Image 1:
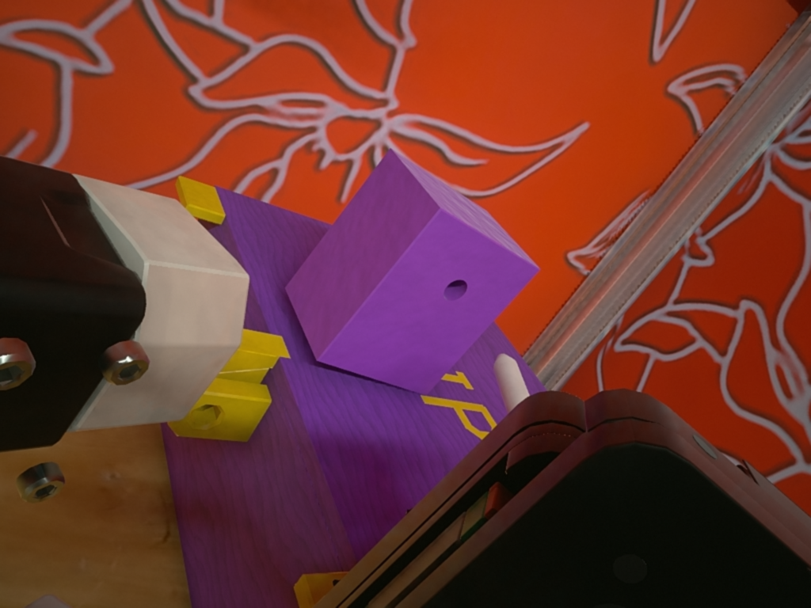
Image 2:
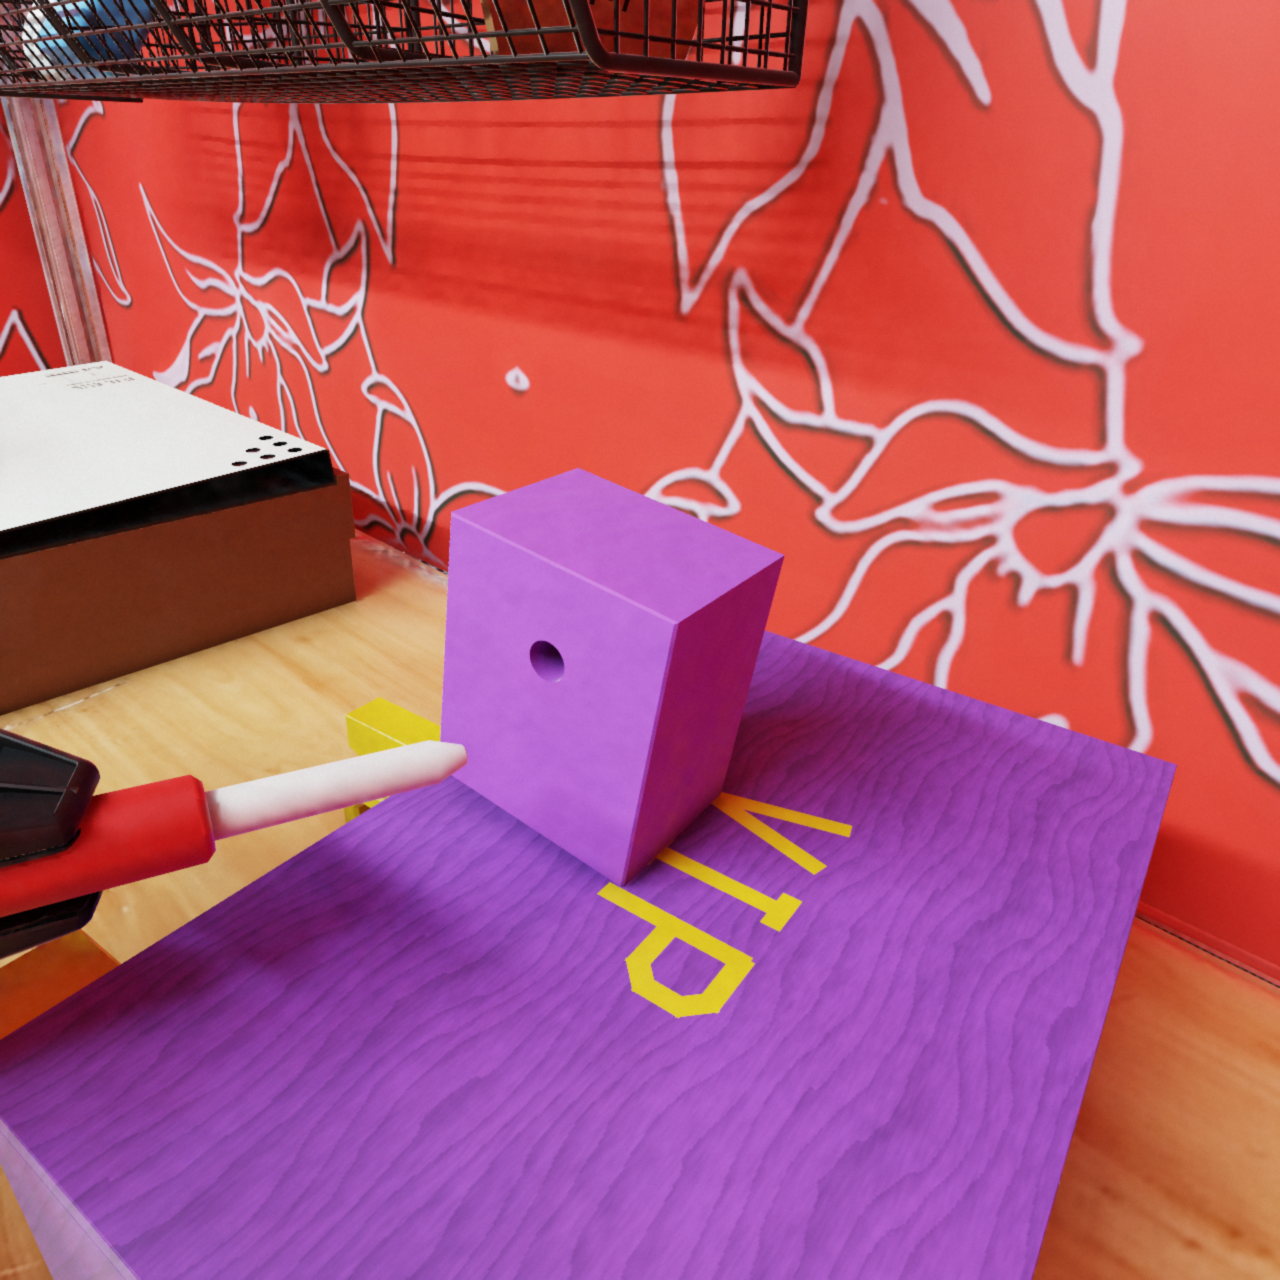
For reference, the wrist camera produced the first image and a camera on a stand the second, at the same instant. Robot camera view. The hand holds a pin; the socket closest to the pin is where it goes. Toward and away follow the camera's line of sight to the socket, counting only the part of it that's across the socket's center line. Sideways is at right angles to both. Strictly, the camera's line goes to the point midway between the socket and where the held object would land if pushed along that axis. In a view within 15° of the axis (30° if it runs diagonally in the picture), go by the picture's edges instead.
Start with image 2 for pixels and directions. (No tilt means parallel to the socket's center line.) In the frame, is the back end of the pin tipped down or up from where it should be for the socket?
up

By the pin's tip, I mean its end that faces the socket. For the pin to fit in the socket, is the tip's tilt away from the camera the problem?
No

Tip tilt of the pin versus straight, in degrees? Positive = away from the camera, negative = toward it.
-17°

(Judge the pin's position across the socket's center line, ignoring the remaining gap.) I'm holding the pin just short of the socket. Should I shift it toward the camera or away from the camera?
I should shift it away from the camera.

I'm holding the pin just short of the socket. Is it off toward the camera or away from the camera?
It's off toward the camera.

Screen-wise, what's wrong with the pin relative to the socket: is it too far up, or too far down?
It's too far down on the screen.

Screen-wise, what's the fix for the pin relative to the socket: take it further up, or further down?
Take it further up on the screen.

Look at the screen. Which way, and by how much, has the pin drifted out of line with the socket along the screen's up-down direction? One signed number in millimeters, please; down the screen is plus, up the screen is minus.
+7 mm
